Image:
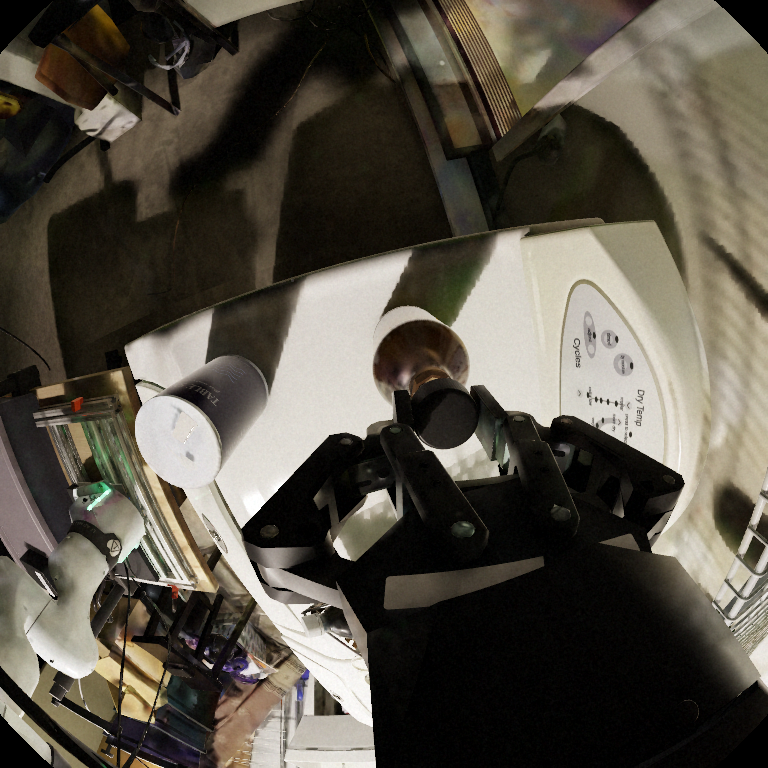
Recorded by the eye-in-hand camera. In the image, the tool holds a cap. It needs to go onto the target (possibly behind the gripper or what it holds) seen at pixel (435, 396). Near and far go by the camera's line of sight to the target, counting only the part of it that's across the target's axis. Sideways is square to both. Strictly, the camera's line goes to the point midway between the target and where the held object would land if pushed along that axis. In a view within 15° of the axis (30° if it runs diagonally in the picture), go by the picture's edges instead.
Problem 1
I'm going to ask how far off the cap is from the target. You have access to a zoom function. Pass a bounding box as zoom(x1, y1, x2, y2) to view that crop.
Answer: zoom(370, 330, 490, 450)
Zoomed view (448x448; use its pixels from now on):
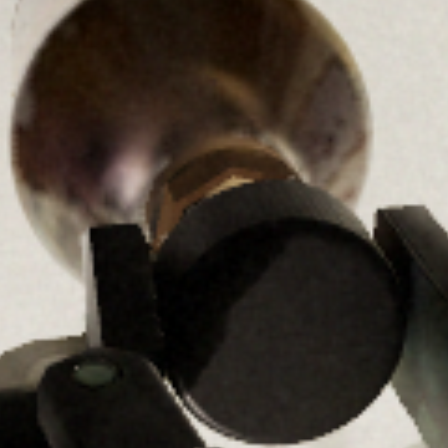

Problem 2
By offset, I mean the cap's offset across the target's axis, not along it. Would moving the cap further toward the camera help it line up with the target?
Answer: No
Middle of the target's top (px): (245, 249)
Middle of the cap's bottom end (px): (265, 291)
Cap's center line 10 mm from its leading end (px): (280, 323)
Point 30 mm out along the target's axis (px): (283, 330)
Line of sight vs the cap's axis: 26°
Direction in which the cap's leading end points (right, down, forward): [-0.03, -0.33, 0.94]
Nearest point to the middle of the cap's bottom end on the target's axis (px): (273, 307)
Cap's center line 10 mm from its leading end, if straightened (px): (279, 321)
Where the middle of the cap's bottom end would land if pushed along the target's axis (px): (238, 234)
